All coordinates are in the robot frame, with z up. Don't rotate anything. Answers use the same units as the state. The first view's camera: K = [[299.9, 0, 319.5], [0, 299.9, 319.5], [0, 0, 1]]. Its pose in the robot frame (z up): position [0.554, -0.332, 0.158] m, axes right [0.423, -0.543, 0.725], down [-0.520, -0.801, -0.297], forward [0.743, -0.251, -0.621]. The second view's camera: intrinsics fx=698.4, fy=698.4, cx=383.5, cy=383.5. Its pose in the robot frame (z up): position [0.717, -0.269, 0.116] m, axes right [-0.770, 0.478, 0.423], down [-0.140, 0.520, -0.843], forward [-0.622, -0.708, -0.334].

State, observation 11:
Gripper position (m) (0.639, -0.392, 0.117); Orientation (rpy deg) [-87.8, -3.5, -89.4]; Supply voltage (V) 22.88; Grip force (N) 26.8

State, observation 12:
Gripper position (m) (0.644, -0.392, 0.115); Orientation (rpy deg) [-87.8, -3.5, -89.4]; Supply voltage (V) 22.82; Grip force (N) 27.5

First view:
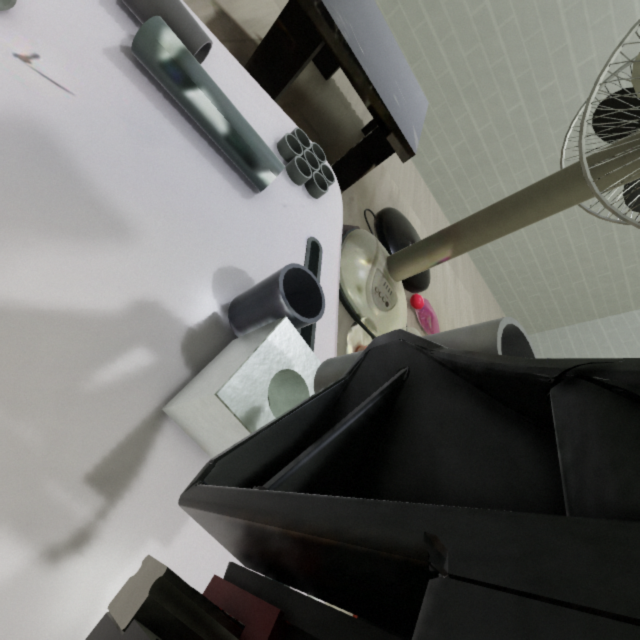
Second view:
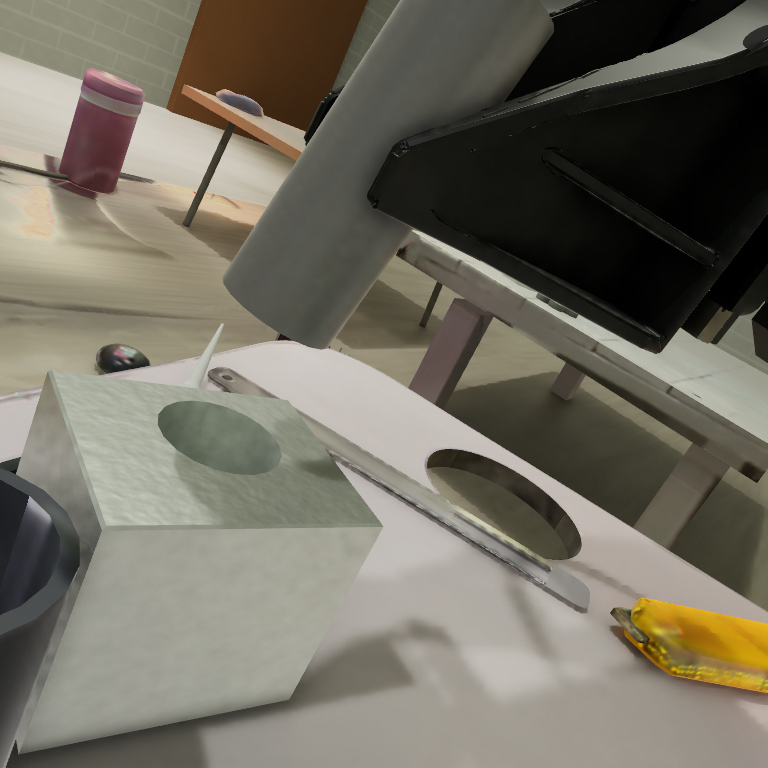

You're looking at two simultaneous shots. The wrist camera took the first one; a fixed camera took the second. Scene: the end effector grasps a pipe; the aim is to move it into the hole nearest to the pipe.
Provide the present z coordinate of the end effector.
0.115 m

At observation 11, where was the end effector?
(0.639, -0.392, 0.117)

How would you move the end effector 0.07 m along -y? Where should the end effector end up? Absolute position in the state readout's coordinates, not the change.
(0.644, -0.462, 0.115)

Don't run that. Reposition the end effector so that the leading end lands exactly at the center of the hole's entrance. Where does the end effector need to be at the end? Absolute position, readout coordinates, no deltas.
(0.645, -0.392, 0.082)
